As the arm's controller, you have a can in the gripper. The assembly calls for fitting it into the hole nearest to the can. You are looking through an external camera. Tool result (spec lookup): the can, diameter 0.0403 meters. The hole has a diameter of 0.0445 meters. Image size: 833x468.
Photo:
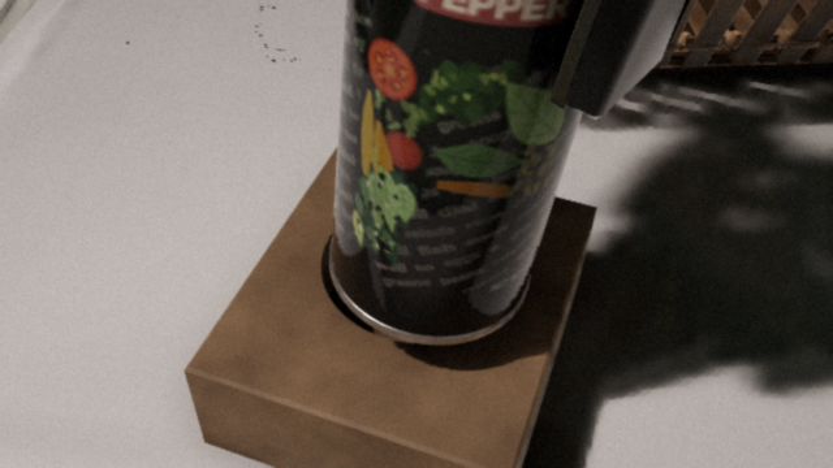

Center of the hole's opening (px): (422, 263)
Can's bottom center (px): (429, 264)
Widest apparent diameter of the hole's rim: 202 px
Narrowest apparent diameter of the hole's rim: 149 px
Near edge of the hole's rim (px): (417, 343)
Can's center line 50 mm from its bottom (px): (467, 58)
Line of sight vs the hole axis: 43°
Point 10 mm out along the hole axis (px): (423, 231)
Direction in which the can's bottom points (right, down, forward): [-0.11, 0.68, 0.72]
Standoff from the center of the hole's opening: 11.7 mm
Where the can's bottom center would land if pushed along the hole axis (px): (427, 301)
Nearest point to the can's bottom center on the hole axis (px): (424, 225)
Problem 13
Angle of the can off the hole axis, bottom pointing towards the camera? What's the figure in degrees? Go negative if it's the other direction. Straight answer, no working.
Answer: -1
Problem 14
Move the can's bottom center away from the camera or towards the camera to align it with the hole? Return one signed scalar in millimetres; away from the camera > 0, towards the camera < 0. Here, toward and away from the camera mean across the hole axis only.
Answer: 11.0
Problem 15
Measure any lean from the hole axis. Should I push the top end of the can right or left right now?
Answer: Left
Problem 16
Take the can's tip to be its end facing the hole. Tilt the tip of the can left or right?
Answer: Right
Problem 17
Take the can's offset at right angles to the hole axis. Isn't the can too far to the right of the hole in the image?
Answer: Yes
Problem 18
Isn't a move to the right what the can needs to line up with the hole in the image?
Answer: No
